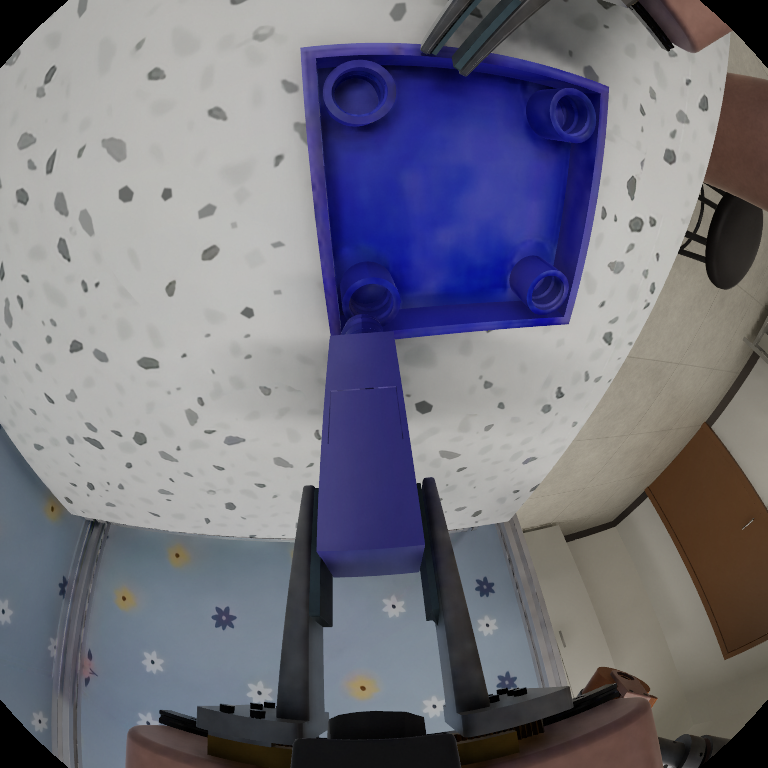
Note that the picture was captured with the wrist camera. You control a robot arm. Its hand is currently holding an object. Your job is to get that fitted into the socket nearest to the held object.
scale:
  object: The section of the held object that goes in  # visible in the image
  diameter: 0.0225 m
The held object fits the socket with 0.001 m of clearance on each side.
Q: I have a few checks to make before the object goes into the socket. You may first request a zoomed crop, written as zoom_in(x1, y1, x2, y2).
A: zoom_in(260, 200, 490, 430)
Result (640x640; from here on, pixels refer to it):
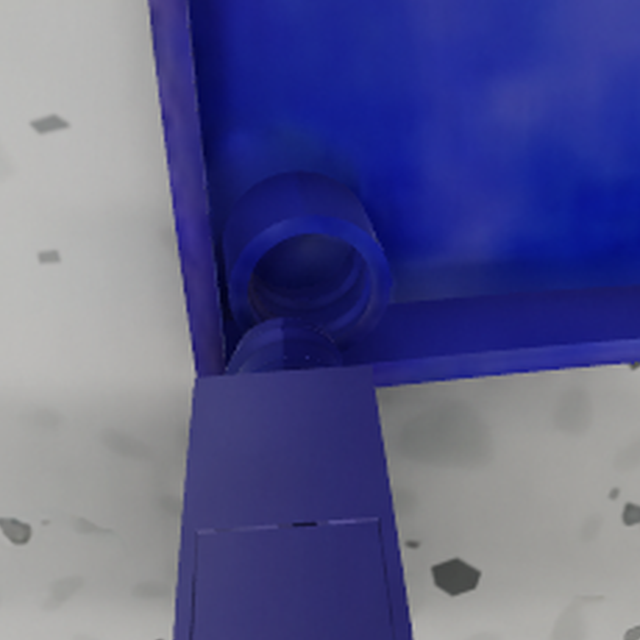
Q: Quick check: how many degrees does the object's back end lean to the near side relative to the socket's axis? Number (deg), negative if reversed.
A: -2
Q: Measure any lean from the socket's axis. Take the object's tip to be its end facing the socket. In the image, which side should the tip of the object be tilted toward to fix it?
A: Left
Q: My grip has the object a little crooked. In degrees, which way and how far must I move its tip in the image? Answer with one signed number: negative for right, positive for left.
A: 5°
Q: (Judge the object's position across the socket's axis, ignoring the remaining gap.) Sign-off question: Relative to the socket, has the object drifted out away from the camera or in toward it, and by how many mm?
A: Out away from the camera, 9.9 mm
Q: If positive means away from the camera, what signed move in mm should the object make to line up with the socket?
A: -9.9 mm
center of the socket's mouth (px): [310, 290]
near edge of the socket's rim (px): [298, 234]
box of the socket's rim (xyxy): [247, 232, 372, 344]
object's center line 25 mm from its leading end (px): [289, 438]
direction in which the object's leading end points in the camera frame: [-0.07, -0.68, 0.73]
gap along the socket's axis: 7.6 mm
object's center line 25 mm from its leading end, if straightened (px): [300, 432]
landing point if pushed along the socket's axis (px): [282, 340]
